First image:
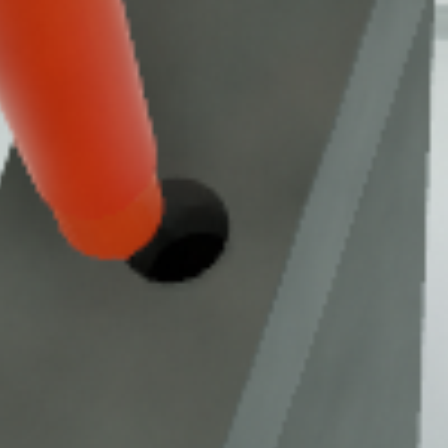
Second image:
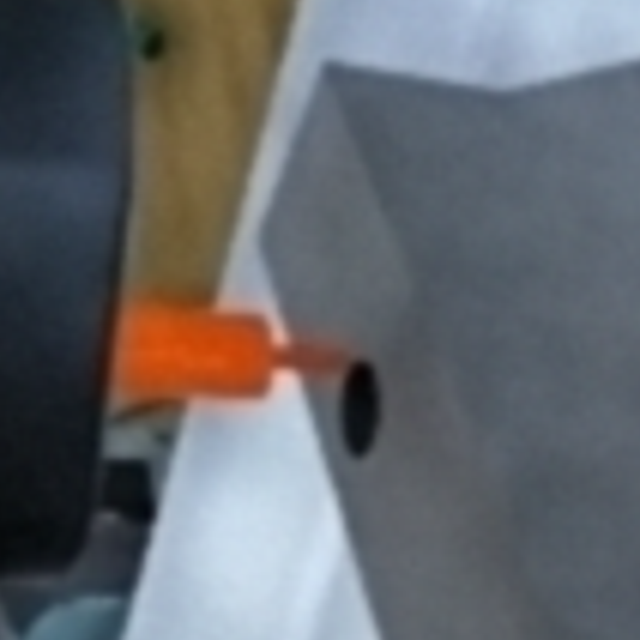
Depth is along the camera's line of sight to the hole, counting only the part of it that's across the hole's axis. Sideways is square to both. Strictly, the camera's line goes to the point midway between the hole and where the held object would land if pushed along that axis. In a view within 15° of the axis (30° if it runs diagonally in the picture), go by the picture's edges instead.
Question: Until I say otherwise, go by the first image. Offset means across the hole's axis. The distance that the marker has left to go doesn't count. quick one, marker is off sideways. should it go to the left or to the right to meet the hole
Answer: to the right

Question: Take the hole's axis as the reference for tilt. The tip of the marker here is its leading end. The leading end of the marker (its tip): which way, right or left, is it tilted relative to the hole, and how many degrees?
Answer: Left, 4.1°
